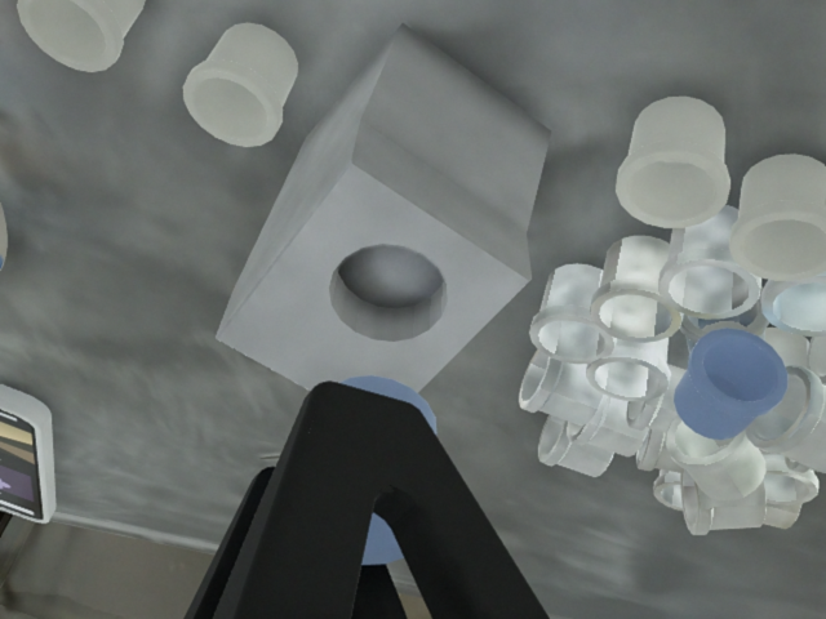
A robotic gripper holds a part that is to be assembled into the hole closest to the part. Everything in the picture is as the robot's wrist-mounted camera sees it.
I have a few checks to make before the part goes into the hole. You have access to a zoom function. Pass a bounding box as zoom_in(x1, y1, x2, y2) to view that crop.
zoom_in(180, 100, 620, 540)
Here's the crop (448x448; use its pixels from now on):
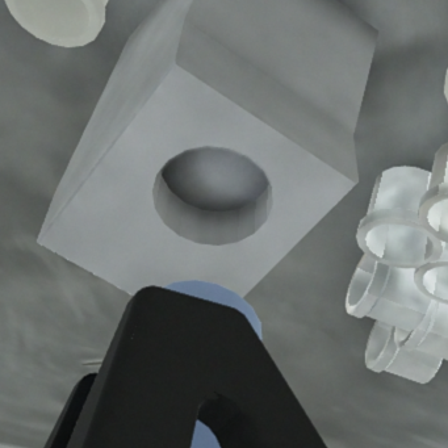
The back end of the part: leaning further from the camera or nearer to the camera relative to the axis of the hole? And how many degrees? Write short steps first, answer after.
Leading end at [201, 325]
10 mm back along its center line: [187, 378]
If it were straight, that would be at [195, 380]
The difference has a component of 0.0 px nearer to the camera
At about 5.49 px/mm, that's 0.0 / 5.49 = 0.0 mm
Its back end leans asin(0.0 / 10) = 0° that way
So: 0 degrees
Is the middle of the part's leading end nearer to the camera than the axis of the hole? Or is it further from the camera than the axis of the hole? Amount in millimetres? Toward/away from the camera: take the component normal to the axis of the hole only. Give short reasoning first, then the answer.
Leading end at [201, 325], hole at [212, 197]
Gap along the axis ≈ 35.4 mm
Pushed straight in, it lands at [218, 181]
Its miss has a component of 17.3 px nearer to the camera
Scale that way ≈ 4.86 px/mm
Offset = 17.3 / 4.86 = 3.6 mm
So: 3.6 mm nearer
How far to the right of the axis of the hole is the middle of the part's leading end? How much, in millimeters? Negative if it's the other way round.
0.6
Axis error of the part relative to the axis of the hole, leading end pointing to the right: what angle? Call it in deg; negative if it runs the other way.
6
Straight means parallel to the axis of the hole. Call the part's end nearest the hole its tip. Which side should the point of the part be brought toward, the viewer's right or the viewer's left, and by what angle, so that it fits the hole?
The viewer's left, 6°
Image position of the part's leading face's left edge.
[141, 314]
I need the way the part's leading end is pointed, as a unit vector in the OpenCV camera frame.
[0.15, -0.57, 0.81]
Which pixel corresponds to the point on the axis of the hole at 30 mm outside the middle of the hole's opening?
[198, 317]
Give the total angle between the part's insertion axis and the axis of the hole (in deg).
6
